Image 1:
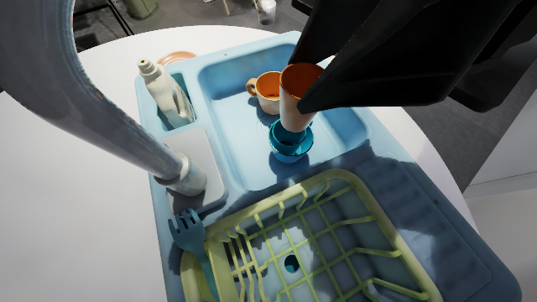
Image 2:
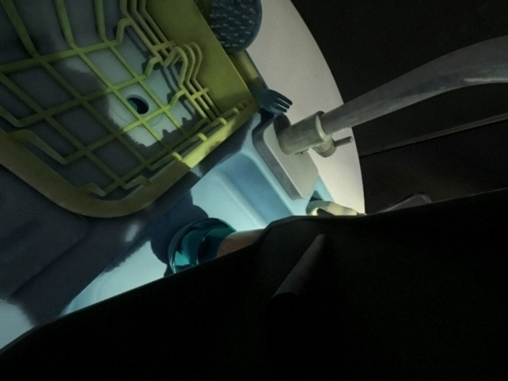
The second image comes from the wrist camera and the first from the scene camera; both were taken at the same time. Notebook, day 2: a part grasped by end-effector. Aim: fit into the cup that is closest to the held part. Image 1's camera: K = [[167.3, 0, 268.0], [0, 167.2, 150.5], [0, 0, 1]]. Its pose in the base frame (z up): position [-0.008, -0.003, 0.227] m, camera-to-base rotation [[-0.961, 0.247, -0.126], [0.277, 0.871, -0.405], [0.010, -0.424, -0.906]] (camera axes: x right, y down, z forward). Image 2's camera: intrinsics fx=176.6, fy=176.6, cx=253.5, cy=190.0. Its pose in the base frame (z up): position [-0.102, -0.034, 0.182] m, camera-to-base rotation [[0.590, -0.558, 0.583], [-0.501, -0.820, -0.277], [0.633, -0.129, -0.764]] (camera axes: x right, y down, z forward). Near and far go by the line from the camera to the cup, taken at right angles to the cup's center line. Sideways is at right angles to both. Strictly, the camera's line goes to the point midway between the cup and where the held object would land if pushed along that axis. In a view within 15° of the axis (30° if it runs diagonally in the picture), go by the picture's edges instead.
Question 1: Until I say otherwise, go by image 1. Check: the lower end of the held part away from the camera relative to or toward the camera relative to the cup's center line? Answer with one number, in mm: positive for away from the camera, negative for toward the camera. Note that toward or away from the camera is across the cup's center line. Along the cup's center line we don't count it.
-2
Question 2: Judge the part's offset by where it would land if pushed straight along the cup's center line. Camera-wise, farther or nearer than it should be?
Nearer
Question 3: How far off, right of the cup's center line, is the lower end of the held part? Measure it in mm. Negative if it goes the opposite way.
3
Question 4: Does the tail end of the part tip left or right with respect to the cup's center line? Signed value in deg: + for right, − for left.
1
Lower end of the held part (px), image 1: (294, 120)
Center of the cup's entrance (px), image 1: (289, 131)
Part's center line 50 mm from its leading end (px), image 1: (305, 82)
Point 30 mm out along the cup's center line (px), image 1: (292, 115)
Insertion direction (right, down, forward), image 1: [-0.01, 0.42, 0.91]
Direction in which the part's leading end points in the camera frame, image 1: [-0.03, 0.42, 0.91]
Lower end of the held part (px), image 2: (237, 255)
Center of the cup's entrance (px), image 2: (221, 251)
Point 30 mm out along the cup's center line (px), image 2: (245, 258)
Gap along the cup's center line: 26 mm
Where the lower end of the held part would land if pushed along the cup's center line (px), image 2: (218, 250)
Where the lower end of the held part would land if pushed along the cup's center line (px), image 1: (291, 133)
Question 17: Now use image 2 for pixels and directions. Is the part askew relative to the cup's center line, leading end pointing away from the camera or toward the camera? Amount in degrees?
Away, 1 degree
